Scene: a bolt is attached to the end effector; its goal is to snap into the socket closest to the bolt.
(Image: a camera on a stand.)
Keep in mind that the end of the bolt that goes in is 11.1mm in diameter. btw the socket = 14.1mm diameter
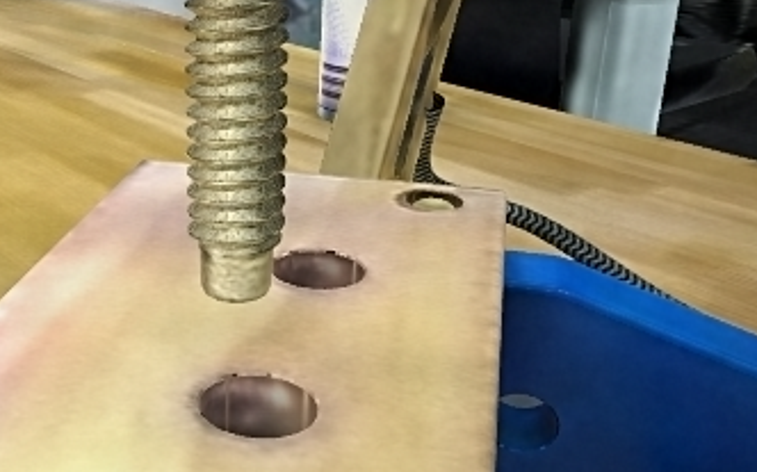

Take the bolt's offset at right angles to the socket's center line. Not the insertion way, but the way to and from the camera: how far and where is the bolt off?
4.8 mm too far from the camera
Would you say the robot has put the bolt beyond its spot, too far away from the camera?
Yes
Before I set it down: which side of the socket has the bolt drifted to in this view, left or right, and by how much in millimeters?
Left, 2.9 millimeters
